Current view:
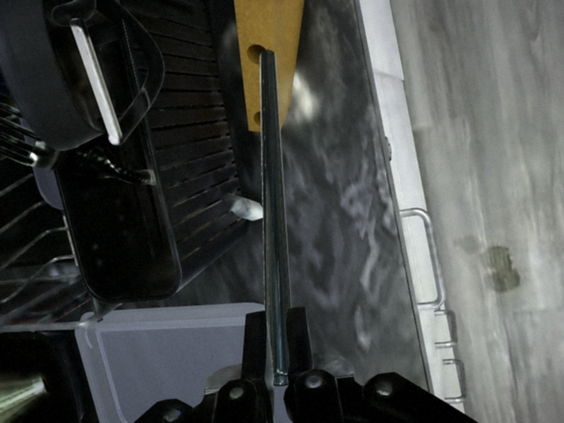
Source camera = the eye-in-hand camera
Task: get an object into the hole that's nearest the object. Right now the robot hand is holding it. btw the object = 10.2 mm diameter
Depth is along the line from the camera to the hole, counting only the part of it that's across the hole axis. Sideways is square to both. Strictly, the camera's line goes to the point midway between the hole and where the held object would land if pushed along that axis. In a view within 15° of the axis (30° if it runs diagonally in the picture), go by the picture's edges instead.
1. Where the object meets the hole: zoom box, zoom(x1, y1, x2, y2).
zoom(240, 20, 340, 120)
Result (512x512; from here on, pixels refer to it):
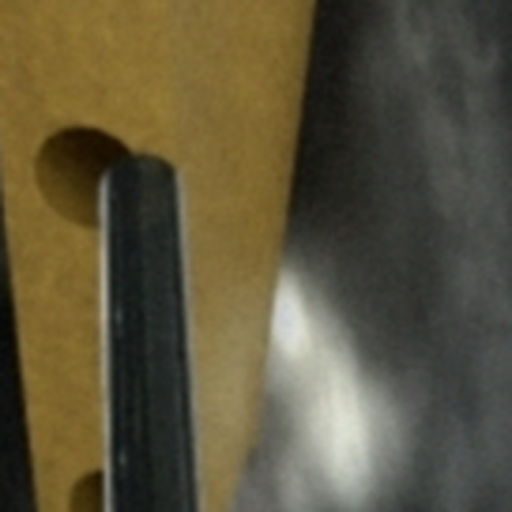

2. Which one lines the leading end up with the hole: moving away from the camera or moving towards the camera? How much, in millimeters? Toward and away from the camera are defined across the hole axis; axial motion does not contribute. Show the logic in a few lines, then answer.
Leading end at (142, 191), hole at (89, 178)
Gap along the axis ≈ 2.6 mm
Pushed straight in, it lands at (147, 179)
Its miss has a component of 24.8 px towards the camera
Scale that way ≈ 6.99 px/mm
Offset = 24.8 / 6.99 = 3.5 mm
So: Away, 3.5 mm

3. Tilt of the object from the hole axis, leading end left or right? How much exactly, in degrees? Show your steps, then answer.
Leading end at (142, 191)
50 mm back along its center line: (151, 428)
If it were straight, that would be at (36, 432)
The difference has a component of 102.6 px right
At about 9.25 px/mm, that's 102.6 / 9.25 = 11.1 mm
Its tail end leans asin(11.1 / 50) = 13° that way, so its leading end points left
So: Left, 13°

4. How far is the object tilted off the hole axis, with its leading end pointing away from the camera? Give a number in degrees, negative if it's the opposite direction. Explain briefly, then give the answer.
Leading end at (142, 191)
50 mm back along its center line: (151, 428)
If it were straight, that would be at (36, 432)
The difference has a component of 44.2 px towards the camera
At about 7.26 px/mm, that's 44.2 / 7.26 = 6.1 mm
Its tail end leans asin(6.1 / 50) = 7° that way, so its leading end points away from the camera
So: 7

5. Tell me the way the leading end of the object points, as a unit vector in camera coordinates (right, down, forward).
[-0.04, -0.73, 0.68]
